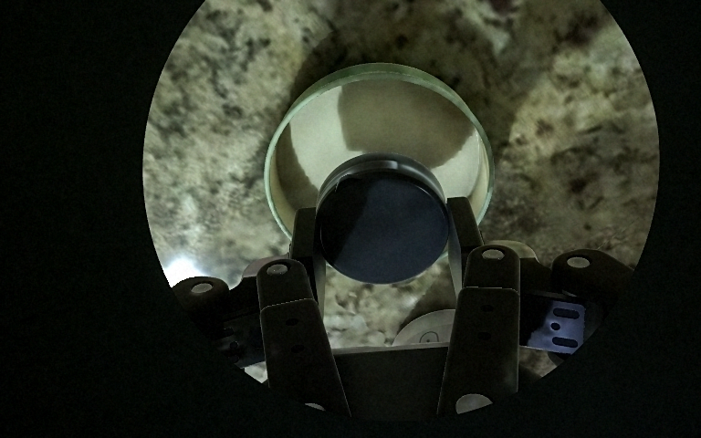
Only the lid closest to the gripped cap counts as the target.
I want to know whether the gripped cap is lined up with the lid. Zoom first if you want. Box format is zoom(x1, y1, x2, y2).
zoom(160, 0, 540, 380)
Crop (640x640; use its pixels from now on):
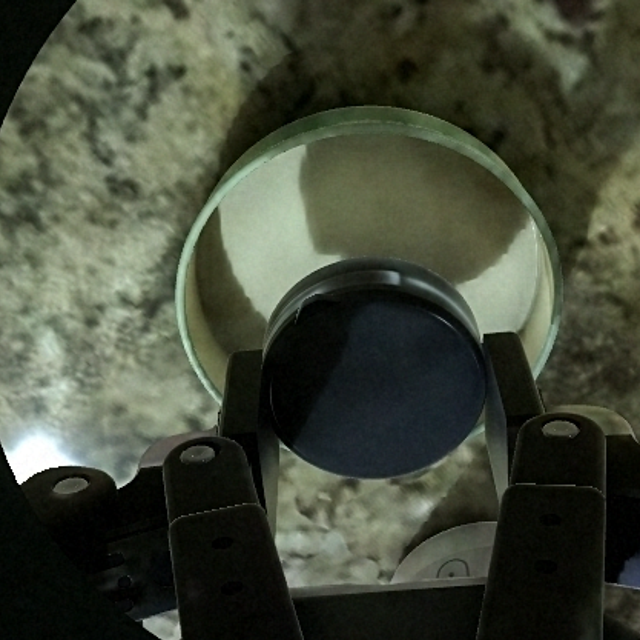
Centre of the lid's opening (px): [368, 311]
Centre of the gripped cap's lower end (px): [371, 351]
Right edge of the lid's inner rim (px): [555, 303]
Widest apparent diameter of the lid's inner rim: 372 px
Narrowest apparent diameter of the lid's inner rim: 323 px
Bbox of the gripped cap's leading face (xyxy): [263, 254, 480, 438]
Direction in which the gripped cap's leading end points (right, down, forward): [0.01, -0.55, 0.83]
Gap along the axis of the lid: 8 mm
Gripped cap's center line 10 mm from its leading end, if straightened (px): [372, 381]
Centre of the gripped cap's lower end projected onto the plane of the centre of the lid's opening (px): [370, 329]
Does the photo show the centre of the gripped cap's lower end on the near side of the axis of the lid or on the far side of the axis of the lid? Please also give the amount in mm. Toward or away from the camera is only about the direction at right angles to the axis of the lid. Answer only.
Far side, 4 mm
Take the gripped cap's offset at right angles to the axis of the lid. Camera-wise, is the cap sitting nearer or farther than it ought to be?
farther
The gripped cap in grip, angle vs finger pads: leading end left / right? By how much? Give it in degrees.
Right, 0.4 degrees
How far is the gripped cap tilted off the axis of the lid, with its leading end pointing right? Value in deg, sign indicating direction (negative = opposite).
-0.3
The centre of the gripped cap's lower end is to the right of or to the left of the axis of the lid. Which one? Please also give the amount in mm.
0 mm
